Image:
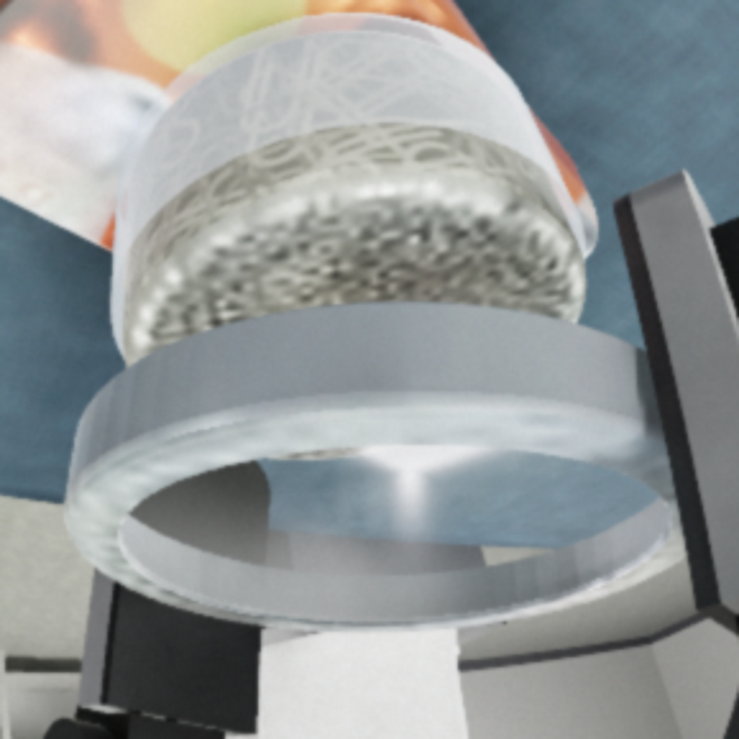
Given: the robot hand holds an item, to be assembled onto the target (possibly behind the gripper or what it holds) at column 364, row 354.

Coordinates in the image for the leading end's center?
[393, 489]
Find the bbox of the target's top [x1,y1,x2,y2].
[125, 180, 589, 465]
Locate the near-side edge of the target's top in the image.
[329, 184]
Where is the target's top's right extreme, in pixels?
[589, 306]
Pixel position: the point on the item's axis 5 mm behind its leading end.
[395, 537]
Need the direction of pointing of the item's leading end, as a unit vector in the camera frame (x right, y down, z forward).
[-0.08, -0.85, 0.52]
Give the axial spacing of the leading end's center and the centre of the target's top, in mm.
19.7 mm
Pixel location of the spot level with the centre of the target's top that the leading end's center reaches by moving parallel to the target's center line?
[358, 331]
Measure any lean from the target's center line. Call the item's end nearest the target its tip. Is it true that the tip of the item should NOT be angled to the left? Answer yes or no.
no
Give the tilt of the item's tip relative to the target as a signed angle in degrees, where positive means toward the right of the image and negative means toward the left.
+10°
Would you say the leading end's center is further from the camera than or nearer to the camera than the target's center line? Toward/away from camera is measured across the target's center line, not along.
nearer
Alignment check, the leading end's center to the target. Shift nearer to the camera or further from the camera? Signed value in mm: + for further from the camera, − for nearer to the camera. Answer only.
+4.9
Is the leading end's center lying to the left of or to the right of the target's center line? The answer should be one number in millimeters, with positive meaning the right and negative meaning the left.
-0.2
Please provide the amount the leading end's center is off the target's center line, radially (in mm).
4.9 mm
